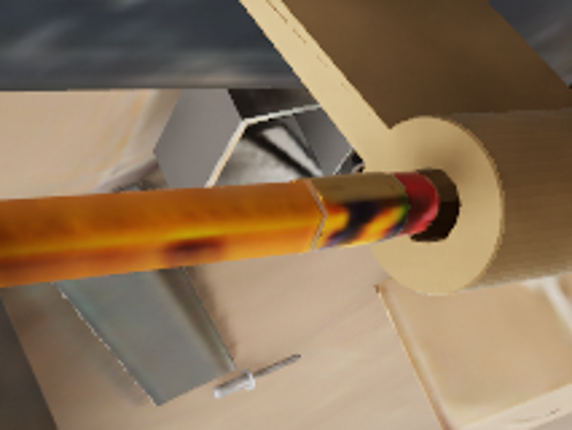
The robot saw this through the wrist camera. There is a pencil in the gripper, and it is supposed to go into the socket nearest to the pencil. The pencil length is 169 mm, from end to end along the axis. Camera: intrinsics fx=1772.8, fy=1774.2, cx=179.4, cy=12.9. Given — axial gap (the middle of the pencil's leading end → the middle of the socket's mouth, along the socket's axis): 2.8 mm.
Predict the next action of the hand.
Swing the pencil's tail end 4° farther from the camera, pivoting on its leading end. Shift the pencil 0.8 mm farther from the camera. Then guide it straight in.
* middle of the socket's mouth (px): (427, 205)
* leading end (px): (417, 202)
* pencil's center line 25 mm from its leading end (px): (285, 215)
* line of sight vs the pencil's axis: 33°
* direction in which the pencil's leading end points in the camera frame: [0.65, 0.03, 0.76]
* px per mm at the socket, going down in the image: 8.6
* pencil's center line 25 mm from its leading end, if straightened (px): (272, 218)
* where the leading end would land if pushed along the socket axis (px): (432, 201)
